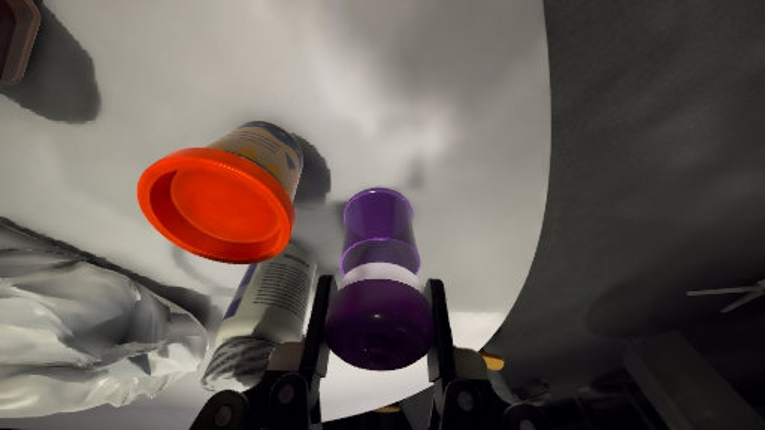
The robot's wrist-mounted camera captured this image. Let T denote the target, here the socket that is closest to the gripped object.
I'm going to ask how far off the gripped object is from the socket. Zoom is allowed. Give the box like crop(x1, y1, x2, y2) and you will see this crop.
crop(280, 230, 450, 400)
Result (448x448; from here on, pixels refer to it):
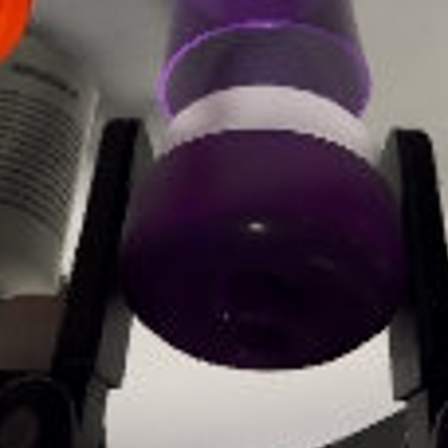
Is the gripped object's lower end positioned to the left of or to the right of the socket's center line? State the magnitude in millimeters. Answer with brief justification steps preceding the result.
Leading end at [266, 162], socket at [265, 95]
Gap along the axis ≈ 15.7 mm
Pushed straight in, it lands at [264, 95]
Its miss has a component of 1.7 px left
Scale that way ≈ 4.87 px/mm
Offset = 1.7 / 4.87 = 0.3 mm
Final answer: Left, 0.3 mm
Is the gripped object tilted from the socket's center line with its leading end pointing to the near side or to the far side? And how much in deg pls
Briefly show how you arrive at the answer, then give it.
If it were straight, the gripped object would be seen about 57° from end-on
It's seen about 52° from end-on
Its tail end leans 57 - 52 = 5° to the near side, so its leading end points to the far side
Final answer: Far side, 5°
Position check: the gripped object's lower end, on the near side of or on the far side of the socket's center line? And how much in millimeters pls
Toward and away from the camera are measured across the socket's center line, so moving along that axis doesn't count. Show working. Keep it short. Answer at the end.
Leading end at [266, 162], socket at [265, 95]
Gap along the axis ≈ 15.7 mm
Pushed straight in, it lands at [264, 95]
Its miss has a component of 0.3 px to the near side
Scale that way ≈ 3.1 px/mm
Offset = 0.3 / 3.1 = 0.1 mm
Final answer: Near side, 0.1 mm
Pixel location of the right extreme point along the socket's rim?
[365, 90]
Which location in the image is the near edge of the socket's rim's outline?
[262, 24]
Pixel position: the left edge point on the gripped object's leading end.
[160, 161]
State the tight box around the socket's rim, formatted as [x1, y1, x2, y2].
[164, 25, 365, 153]
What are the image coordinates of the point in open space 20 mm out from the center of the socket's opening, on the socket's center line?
[269, 183]
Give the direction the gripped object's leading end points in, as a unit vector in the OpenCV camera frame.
[0.03, -0.56, 0.83]
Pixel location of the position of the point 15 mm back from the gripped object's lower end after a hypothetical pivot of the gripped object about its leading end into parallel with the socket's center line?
[270, 241]
